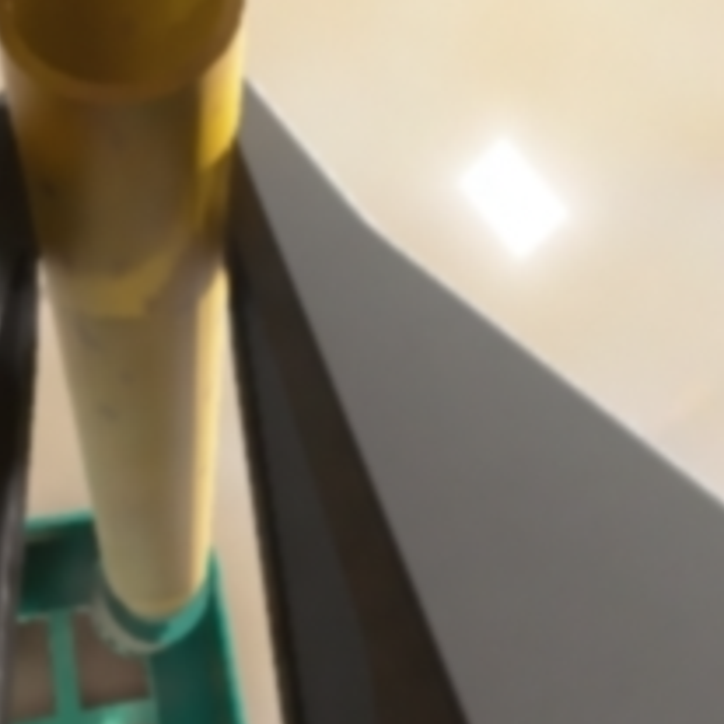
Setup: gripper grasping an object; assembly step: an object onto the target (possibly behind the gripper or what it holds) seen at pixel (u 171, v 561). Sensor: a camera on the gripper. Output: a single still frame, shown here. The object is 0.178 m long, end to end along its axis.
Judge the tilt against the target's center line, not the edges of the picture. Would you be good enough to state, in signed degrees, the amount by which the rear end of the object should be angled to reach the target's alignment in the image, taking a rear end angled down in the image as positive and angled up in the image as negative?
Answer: +4.4°

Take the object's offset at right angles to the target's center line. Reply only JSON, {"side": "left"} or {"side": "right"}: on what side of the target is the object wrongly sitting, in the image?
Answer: {"side": "left"}

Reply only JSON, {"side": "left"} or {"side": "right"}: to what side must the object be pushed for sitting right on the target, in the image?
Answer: {"side": "right"}

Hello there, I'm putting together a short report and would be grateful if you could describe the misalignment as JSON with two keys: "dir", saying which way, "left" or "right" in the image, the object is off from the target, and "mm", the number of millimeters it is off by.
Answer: {"dir": "left", "mm": 4}

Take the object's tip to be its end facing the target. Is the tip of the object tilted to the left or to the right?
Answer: The tip is tilted to the right.
